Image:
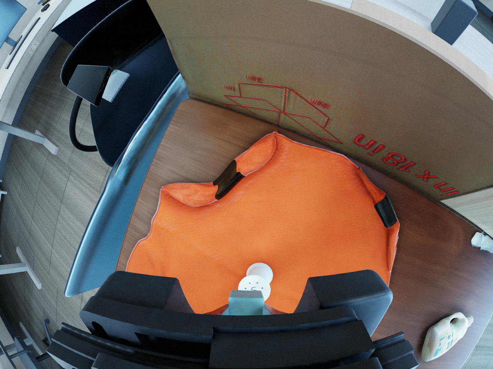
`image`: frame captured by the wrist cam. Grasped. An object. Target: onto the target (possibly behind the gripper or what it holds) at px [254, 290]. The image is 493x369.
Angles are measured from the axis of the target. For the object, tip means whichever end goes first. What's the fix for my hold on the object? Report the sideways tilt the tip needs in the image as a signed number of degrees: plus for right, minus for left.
6°

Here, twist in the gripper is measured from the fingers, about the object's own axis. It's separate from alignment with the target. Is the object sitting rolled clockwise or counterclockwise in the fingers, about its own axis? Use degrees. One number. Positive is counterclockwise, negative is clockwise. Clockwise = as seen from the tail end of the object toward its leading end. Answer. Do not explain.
-2

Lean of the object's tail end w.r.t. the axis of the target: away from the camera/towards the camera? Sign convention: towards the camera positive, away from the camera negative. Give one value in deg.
+10

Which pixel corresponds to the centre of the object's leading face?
(246, 303)

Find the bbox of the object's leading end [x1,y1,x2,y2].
[230, 289, 262, 317]

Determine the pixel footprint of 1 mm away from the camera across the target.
1.0

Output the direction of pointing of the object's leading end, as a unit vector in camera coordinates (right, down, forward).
[0.00, 0.26, 0.97]

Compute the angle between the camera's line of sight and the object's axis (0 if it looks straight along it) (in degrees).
17

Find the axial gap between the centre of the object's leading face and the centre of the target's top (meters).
0.028

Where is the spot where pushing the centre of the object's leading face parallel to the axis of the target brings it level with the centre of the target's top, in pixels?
(250, 291)
